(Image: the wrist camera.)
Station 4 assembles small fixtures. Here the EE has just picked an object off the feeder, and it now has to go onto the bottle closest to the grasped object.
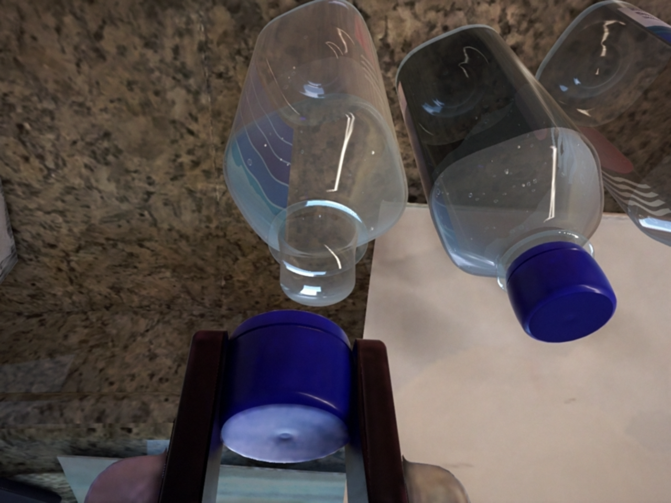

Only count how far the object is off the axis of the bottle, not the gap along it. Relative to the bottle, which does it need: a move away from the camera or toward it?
away
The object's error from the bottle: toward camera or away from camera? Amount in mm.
Toward camera, 10.2 mm.
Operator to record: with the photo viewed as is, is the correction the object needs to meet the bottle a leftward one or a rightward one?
Rightward
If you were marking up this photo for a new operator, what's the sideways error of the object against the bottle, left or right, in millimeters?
Left, 6.8 mm
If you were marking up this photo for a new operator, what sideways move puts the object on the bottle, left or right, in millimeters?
Right, 6.8 mm
